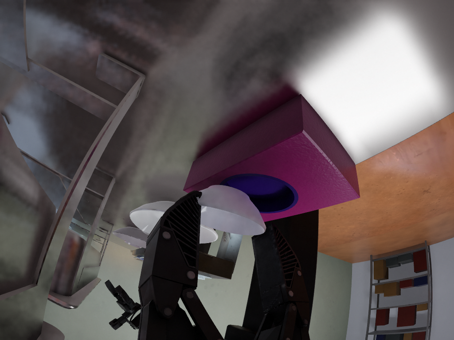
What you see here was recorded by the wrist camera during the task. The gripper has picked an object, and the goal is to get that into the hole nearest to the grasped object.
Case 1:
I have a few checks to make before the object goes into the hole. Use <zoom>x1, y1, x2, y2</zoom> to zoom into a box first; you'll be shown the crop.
<zoom>140, 100, 340, 300</zoom>
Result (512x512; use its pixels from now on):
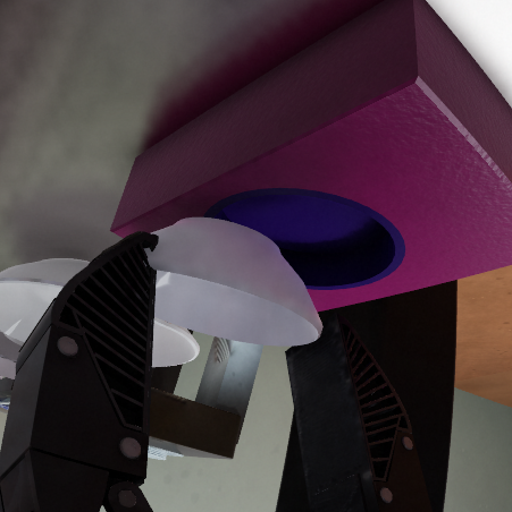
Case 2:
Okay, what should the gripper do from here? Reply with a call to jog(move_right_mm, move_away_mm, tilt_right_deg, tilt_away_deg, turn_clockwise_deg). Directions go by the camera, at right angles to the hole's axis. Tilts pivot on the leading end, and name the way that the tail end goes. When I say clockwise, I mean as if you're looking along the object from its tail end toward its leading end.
jog(24.6, 7.2, 3, -6, 0)
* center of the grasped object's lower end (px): (226, 242)
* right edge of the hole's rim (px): (391, 262)
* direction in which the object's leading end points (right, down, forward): [0.25, -0.86, 0.45]
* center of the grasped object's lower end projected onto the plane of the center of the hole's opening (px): (230, 223)
